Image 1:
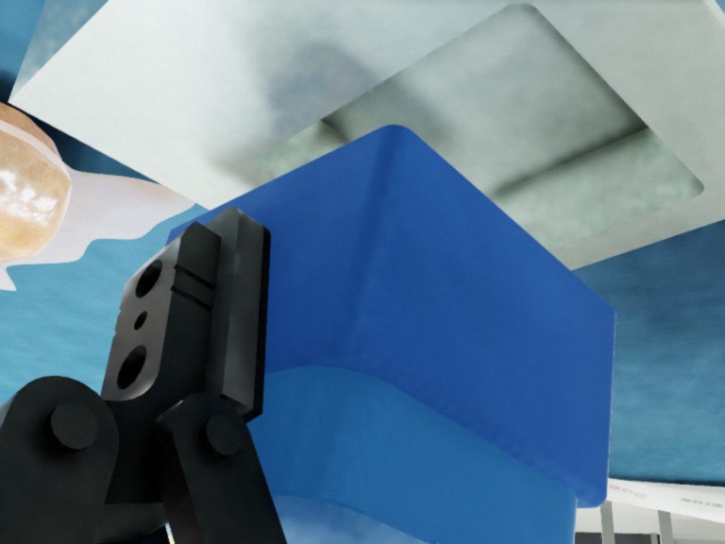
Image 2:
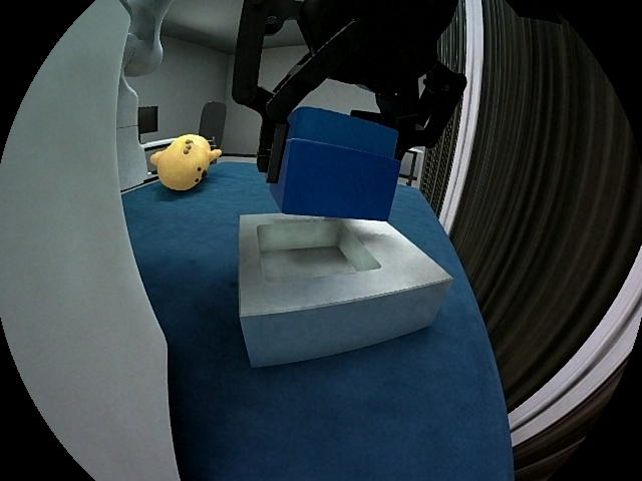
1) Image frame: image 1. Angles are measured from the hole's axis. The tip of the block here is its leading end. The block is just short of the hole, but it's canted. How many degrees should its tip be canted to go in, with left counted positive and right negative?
+8°
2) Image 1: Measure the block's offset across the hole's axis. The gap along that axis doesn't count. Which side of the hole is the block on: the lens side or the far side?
the far side
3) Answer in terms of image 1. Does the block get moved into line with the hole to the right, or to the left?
right
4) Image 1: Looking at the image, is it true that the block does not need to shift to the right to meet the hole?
No
